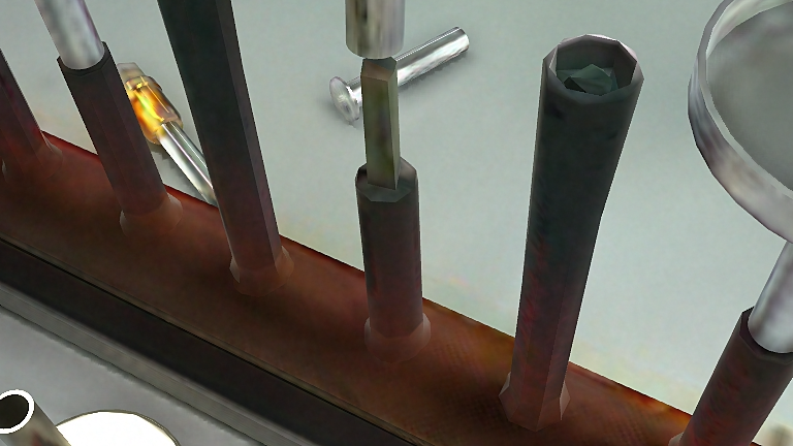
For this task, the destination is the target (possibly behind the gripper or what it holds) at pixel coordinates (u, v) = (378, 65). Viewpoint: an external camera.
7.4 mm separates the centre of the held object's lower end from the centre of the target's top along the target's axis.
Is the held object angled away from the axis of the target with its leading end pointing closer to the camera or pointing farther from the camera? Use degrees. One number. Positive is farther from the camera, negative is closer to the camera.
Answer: -7.3

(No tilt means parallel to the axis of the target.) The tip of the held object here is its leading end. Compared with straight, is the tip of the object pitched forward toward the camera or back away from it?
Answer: The tip is pitched forward toward the camera.

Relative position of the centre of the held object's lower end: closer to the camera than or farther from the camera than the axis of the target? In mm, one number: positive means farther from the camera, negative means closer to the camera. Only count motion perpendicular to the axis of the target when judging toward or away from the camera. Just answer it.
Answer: -0.5

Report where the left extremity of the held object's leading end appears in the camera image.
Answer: [345, 42]

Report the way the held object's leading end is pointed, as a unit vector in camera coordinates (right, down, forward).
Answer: [-0.03, 0.70, 0.72]

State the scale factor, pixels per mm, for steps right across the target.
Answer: 4.6

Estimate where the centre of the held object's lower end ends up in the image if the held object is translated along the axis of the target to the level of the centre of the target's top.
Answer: [377, 67]

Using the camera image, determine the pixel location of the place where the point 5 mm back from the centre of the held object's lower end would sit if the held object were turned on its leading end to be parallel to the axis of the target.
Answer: [373, 23]

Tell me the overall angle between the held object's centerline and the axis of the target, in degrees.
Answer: 9.0°
